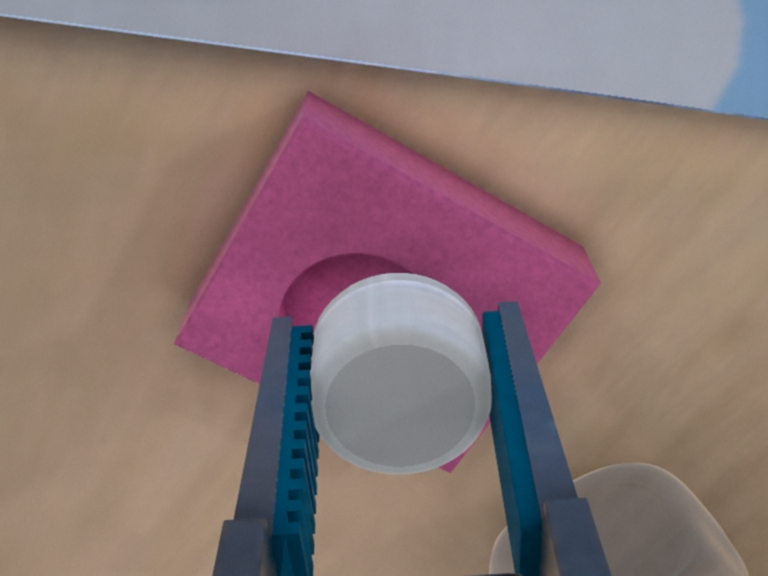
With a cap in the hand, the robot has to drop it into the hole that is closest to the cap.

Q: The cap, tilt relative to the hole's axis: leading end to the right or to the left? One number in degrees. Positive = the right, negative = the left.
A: 0
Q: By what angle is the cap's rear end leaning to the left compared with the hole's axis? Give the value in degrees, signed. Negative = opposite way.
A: 0
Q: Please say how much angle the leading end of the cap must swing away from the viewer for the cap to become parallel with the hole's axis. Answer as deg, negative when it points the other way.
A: 1
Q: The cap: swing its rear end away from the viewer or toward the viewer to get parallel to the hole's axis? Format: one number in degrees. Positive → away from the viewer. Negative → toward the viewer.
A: -1
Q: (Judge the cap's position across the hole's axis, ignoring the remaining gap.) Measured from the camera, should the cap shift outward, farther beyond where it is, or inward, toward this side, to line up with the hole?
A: Outward
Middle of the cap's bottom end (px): [397, 341]
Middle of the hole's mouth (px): [356, 323]
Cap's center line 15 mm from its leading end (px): [399, 385]
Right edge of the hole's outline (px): [435, 322]
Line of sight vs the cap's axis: 32°
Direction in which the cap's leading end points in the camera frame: [-0.01, -0.48, 0.88]
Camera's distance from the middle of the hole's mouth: 19.9 cm
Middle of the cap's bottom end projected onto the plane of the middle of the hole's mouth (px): [394, 284]
